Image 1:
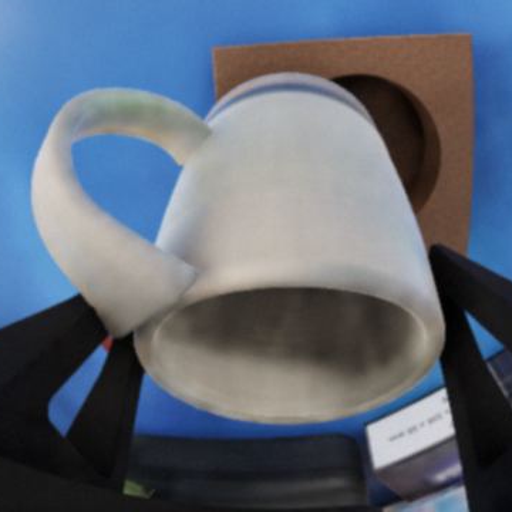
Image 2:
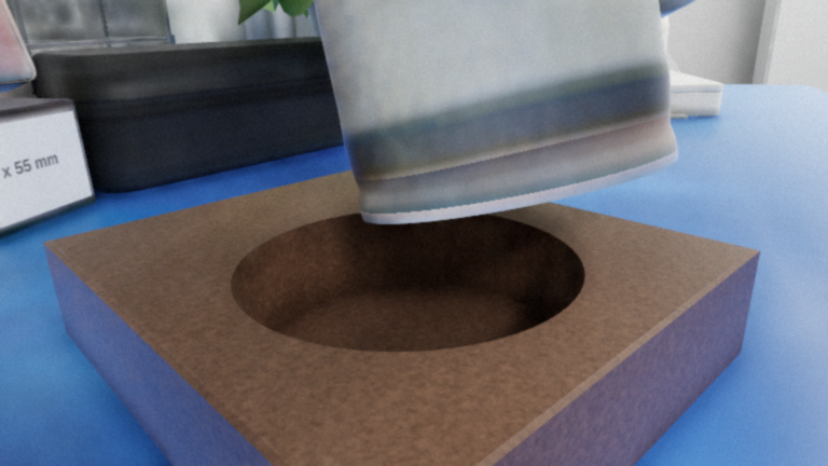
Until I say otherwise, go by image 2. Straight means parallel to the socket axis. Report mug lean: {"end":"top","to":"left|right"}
{"end":"top","to":"left"}
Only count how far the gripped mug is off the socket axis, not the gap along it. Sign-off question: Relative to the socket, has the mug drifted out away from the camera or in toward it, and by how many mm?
Out away from the camera, 20.0 mm
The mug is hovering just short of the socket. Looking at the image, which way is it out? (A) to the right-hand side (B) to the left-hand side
A
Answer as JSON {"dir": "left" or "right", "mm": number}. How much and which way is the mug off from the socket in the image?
{"dir": "right", "mm": 26.2}
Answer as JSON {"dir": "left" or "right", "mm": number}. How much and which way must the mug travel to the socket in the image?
{"dir": "left", "mm": 26.2}
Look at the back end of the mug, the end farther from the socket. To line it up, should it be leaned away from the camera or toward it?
Toward it
